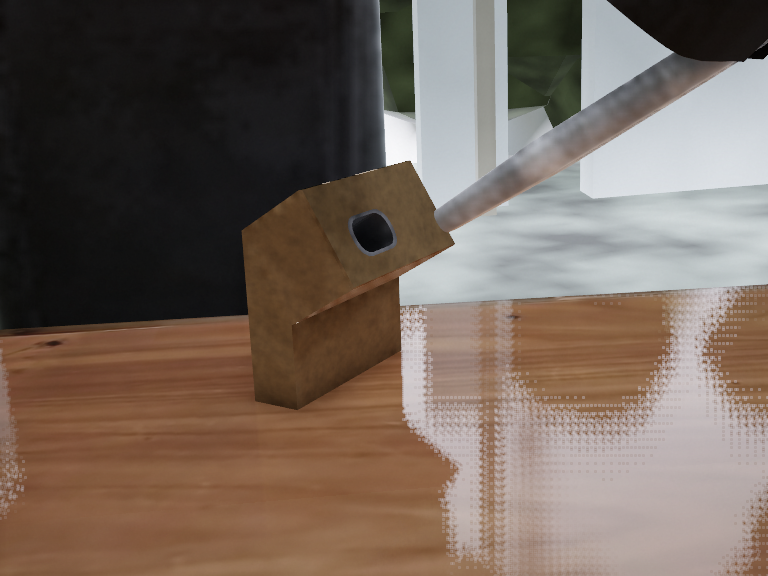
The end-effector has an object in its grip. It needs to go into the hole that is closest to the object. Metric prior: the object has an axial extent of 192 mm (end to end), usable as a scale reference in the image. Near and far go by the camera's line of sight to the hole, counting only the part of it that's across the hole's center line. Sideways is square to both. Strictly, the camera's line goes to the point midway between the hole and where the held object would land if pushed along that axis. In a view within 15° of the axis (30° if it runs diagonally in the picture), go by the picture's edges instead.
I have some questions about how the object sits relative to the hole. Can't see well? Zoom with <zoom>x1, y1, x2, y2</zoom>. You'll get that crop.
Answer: <zoom>320, 50, 610, 340</zoom>
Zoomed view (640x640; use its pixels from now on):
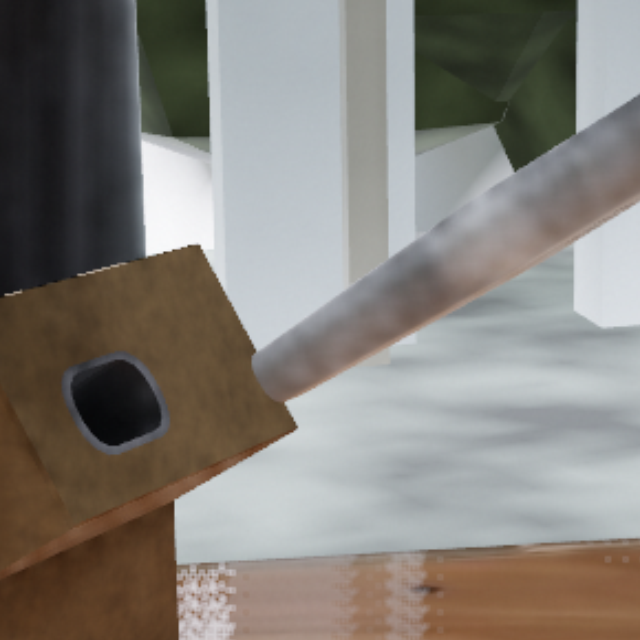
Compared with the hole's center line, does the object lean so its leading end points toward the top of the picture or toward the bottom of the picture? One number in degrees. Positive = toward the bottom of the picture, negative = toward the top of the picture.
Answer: 1
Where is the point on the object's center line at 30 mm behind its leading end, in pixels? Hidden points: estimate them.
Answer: [506, 231]
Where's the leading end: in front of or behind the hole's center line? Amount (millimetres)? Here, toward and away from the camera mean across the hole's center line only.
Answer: behind, 5.1 mm
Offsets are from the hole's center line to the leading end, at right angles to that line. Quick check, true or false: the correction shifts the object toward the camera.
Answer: True
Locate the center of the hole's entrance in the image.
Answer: [117, 402]
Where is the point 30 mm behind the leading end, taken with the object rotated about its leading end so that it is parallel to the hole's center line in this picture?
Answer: [508, 236]
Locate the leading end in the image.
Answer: [279, 373]
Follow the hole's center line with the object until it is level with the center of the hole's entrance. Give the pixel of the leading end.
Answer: [170, 439]
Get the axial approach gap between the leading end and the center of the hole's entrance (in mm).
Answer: 16.0 mm
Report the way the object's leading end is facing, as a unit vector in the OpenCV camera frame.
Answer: [-0.70, 0.42, 0.58]
